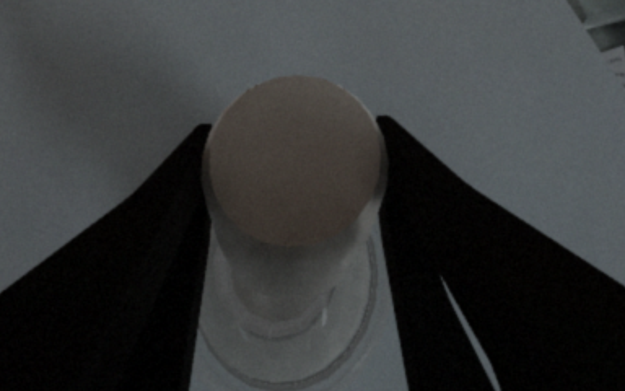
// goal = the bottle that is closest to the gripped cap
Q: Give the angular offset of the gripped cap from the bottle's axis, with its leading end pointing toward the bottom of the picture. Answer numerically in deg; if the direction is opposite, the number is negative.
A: +13
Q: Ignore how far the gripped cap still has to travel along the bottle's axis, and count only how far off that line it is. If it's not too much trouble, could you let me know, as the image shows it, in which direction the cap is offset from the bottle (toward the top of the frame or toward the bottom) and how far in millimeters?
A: Toward the top of the frame, 11.4 mm
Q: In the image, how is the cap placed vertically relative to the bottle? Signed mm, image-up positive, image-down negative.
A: +11.4 mm
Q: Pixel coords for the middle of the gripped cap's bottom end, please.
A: (293,207)
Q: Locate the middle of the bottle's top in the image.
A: (274,264)
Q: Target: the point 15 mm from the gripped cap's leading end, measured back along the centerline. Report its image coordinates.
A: (293,182)
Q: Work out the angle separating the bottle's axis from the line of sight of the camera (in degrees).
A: 2
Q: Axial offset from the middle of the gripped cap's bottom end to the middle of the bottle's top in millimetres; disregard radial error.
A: Unclear when looking along the axis: roughly 19 to 35 mm. A side view would help.
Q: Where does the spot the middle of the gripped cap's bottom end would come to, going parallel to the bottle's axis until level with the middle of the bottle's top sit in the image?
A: (293,217)
